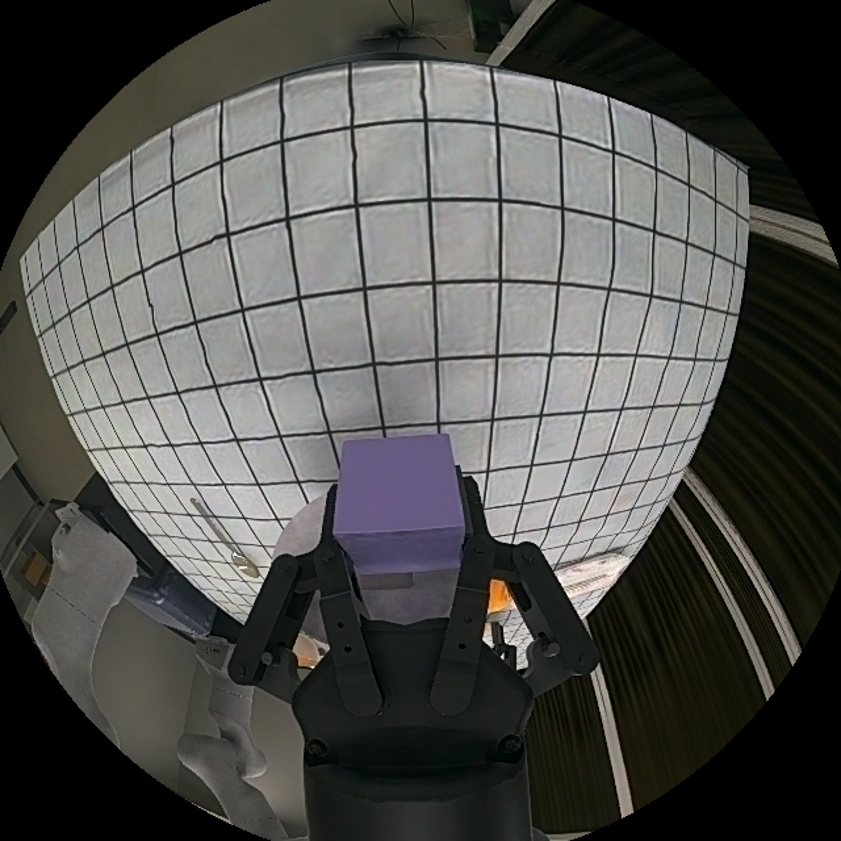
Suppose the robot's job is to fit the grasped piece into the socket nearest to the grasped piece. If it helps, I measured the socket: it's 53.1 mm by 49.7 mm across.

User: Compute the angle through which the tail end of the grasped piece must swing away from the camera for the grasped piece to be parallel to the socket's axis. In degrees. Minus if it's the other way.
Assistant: 9.8

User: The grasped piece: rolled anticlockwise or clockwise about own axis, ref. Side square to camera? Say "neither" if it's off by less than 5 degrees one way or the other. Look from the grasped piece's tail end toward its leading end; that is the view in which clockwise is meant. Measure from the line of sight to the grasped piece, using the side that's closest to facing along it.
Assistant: clockwise

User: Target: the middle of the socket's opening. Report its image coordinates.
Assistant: [364, 551]

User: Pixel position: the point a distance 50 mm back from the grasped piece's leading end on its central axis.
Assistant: [398, 477]

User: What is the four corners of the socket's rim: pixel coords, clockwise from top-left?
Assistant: [325, 519], [409, 515], [413, 588], [313, 589]

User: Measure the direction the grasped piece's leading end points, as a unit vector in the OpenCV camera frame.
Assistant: [0.05, 0.73, 0.69]

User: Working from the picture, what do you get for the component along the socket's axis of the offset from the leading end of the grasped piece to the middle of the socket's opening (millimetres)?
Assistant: 13.2 mm

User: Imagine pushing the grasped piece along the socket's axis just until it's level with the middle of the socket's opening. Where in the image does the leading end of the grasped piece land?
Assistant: [410, 545]
